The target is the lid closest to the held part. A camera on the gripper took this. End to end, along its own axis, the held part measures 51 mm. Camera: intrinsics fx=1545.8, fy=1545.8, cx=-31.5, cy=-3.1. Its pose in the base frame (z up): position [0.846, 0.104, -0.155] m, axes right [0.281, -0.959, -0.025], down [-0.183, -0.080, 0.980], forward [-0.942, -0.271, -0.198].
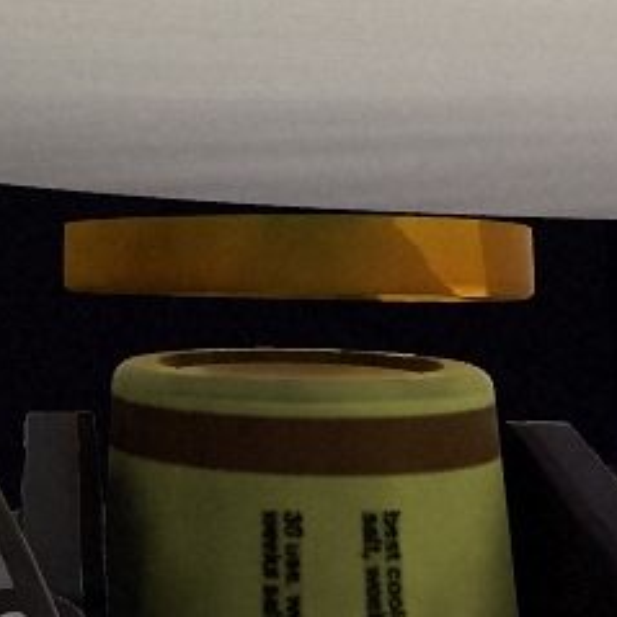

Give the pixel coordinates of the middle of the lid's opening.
[292, 294]
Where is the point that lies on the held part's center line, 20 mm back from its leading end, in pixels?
[304, 566]
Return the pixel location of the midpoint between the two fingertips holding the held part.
[287, 491]
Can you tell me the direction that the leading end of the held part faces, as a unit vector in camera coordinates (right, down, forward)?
[0.00, -0.99, 0.14]
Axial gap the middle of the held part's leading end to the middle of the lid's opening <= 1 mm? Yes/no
No
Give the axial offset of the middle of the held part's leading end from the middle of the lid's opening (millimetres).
6.9 mm
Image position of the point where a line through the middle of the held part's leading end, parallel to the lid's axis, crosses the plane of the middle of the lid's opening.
[296, 292]
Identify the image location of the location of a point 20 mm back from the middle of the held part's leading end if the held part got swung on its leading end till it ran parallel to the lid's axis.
[300, 568]
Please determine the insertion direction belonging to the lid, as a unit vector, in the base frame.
[0.00, 0.00, -1.00]
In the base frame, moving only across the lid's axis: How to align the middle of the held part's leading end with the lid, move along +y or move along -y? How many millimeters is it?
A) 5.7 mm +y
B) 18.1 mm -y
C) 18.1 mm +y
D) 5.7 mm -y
D
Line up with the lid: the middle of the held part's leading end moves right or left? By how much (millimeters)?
Left, 0.4 mm
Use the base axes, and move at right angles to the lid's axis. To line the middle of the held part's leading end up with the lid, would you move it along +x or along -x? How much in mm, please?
-x, 11.6 mm
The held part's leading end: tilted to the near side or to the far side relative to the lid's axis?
Near side
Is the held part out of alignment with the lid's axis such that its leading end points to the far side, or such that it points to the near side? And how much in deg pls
Near side, 4 degrees
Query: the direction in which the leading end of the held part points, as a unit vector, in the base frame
[0.05, 0.05, -1.00]
